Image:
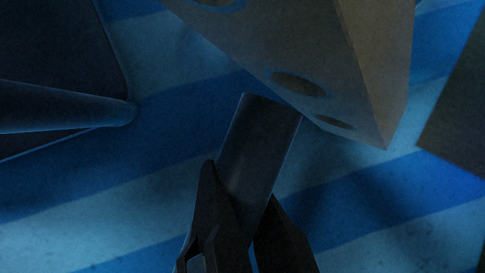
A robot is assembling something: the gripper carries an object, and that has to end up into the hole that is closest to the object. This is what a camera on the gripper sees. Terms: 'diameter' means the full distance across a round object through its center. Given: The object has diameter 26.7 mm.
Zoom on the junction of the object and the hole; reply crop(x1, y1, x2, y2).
crop(130, 0, 400, 270)
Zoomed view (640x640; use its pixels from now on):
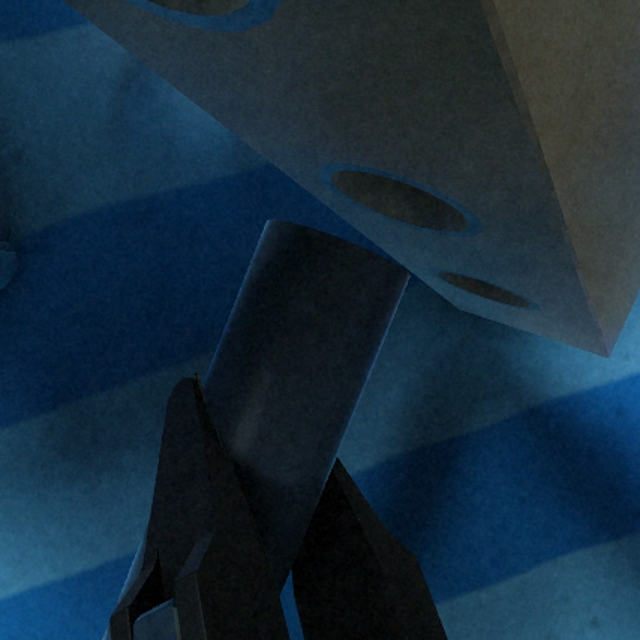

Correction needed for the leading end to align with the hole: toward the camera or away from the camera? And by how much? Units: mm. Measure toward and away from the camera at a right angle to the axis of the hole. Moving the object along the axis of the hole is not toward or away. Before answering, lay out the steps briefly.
Leading end at (337, 249), hole at (397, 202)
Gap along the axis ≈ 15.4 mm
Pushed straight in, it lands at (370, 168)
Its miss has a component of 23.0 px toward the camera
Scale that way ≈ 1.46 px/mm
Offset = 23.0 / 1.46 = 15.8 mm
So: 15.8 mm away

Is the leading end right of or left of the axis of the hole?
Left
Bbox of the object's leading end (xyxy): [267, 219, 409, 277]
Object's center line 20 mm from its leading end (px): (295, 353)
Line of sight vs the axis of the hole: 76°
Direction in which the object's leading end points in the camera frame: [0.37, -0.93, -0.04]
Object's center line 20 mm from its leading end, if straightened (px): (294, 353)
